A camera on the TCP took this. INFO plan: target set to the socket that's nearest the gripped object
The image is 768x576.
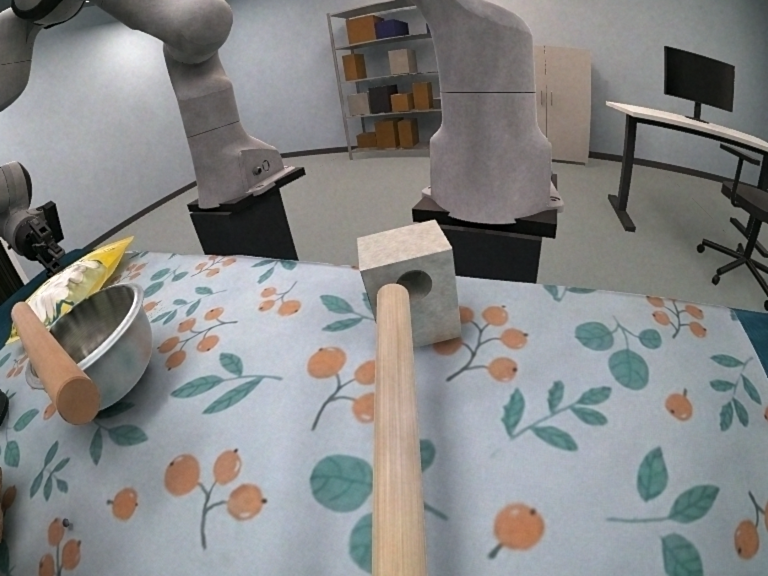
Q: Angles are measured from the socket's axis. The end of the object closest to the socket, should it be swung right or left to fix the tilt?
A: It should be swung left.
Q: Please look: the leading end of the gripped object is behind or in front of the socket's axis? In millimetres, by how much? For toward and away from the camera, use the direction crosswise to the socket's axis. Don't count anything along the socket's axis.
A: 9.3 mm in front
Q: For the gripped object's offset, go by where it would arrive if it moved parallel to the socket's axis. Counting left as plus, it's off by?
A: 12.8 mm
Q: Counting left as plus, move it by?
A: -12.8 mm
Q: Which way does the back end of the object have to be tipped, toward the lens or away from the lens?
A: Toward the lens
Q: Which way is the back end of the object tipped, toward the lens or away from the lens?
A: Away from the lens
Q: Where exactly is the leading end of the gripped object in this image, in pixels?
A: (392, 295)
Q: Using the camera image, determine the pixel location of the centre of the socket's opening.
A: (414, 286)
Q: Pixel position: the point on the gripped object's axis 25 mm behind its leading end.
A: (393, 328)
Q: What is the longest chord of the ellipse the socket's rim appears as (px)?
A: 37
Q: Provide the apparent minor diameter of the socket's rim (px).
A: 30
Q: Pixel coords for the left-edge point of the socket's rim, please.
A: (395, 290)
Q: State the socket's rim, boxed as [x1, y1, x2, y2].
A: [395, 270, 432, 301]
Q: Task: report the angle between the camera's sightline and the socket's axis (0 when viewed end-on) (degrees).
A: 35
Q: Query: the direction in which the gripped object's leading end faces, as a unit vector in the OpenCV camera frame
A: [0.00, -0.62, 0.79]
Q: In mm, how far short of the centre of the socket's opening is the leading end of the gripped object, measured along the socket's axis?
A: 16.4 mm
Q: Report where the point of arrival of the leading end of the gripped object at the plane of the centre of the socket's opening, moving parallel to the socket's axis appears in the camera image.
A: (389, 278)
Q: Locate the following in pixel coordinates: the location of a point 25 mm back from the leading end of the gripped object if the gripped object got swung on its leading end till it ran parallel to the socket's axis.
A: (399, 325)
